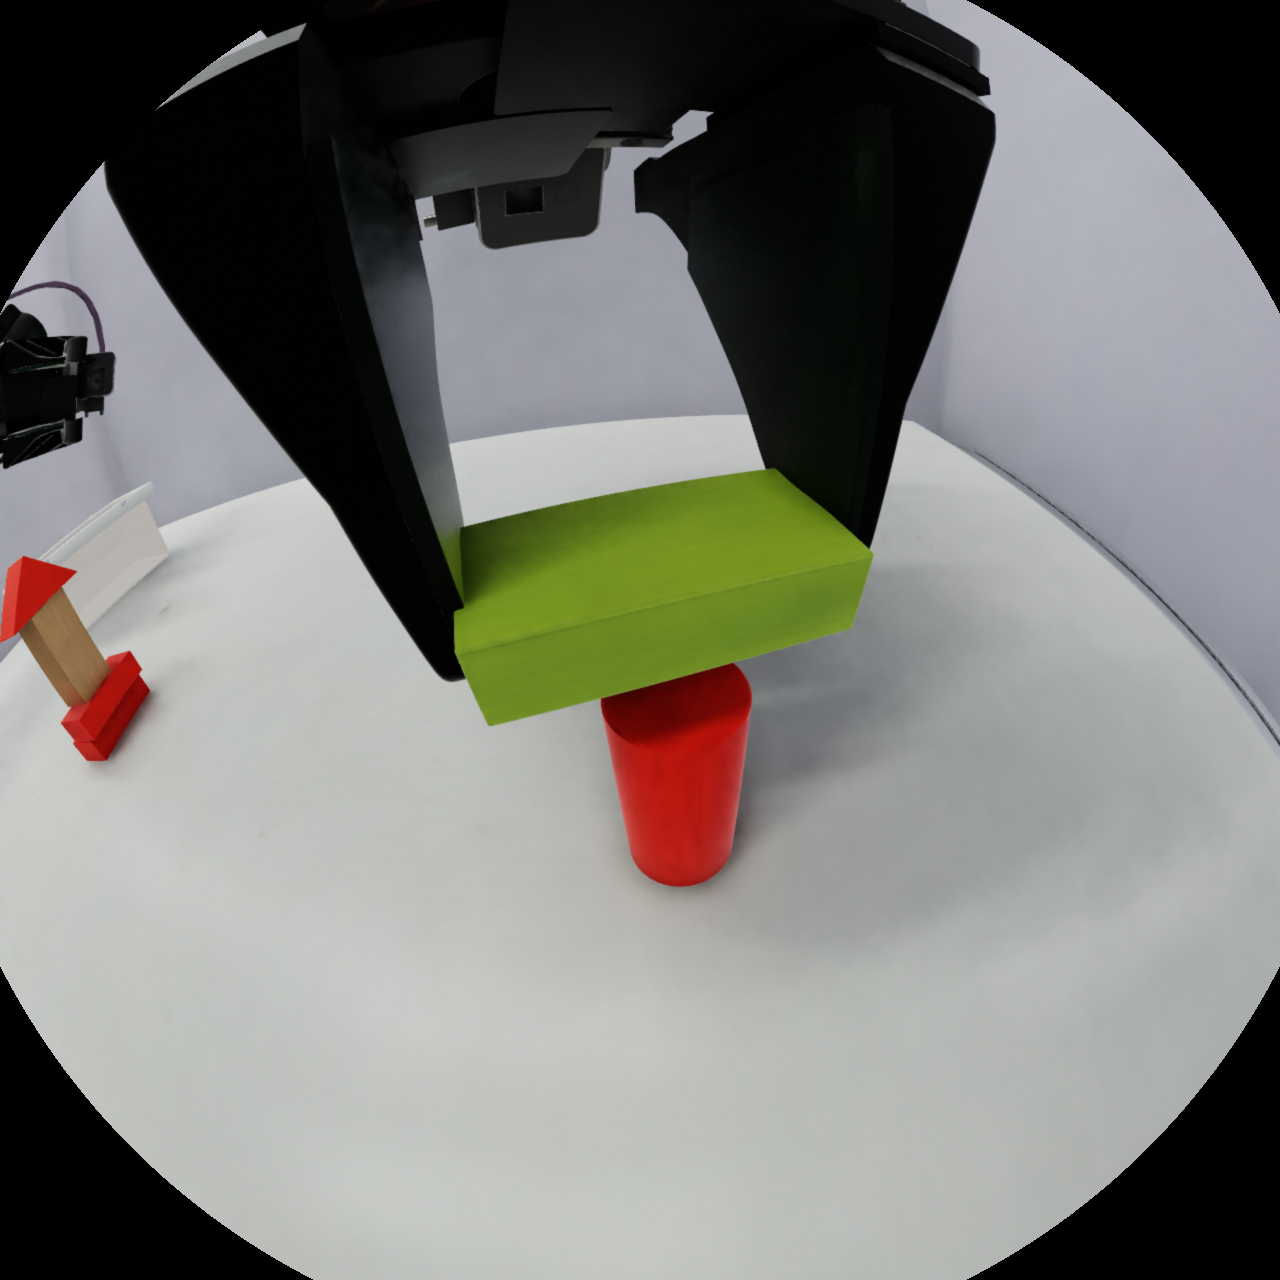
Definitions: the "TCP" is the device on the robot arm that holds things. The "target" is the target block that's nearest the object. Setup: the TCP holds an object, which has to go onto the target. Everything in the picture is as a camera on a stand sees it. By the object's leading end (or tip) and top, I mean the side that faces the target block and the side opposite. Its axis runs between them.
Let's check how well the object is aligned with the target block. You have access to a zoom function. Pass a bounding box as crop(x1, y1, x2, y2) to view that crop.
crop(290, 360, 900, 970)
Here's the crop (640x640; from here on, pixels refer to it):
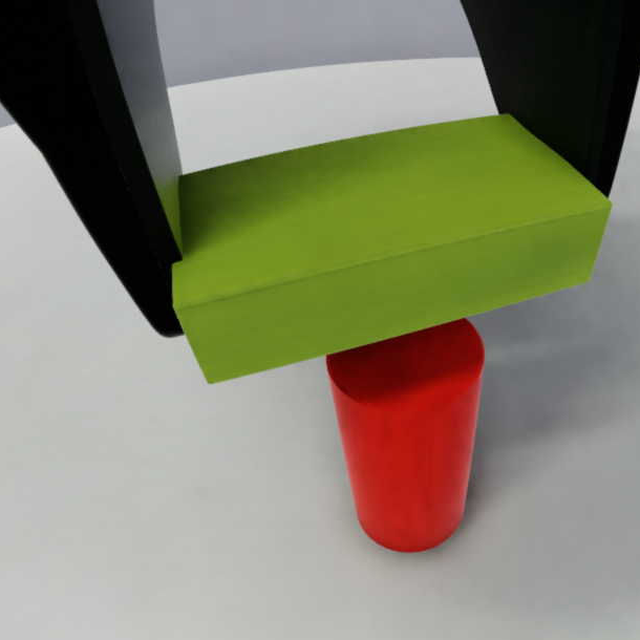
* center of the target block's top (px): (404, 348)
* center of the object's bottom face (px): (383, 264)
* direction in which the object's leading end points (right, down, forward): [0.05, 0.71, 0.70]
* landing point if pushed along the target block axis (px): (389, 348)

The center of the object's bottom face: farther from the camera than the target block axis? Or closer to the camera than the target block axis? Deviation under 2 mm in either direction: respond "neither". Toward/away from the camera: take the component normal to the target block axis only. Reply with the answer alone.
neither

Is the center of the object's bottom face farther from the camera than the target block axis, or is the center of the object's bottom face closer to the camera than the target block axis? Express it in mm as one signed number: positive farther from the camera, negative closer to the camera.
0.1

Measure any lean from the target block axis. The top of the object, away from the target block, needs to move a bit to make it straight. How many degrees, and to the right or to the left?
1.8° to the left

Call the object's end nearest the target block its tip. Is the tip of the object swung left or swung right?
It's swung left.

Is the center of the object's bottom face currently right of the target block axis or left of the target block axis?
left

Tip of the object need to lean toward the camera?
Yes

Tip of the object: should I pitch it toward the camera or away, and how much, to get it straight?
Toward, 5.9°

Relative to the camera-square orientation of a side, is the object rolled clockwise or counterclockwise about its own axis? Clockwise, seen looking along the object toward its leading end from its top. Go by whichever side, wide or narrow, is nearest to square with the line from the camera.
counterclockwise
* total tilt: 6.2°
